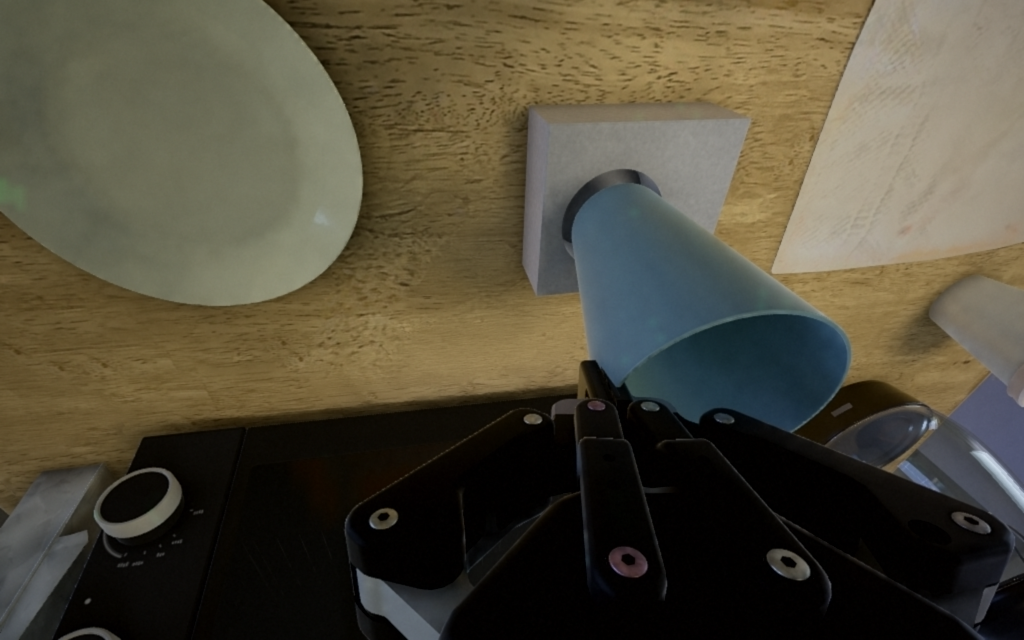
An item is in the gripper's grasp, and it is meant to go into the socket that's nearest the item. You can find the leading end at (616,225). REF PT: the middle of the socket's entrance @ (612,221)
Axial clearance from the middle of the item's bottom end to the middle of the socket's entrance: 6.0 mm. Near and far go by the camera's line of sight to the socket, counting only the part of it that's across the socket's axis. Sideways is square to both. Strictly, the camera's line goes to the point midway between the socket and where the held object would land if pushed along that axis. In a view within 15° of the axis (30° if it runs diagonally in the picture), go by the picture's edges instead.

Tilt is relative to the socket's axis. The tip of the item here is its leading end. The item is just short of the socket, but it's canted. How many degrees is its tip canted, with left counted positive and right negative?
-6°
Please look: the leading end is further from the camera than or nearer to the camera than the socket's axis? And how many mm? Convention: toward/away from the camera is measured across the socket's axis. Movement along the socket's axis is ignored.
0 mm
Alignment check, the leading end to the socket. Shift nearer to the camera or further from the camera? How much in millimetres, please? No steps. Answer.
0 mm
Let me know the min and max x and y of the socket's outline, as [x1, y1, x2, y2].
[561, 168, 662, 267]
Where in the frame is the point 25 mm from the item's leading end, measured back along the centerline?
(630,249)
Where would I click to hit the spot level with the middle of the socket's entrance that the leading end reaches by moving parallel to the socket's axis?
(612,221)
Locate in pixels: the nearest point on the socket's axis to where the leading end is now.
(616,226)
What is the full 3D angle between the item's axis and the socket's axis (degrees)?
6
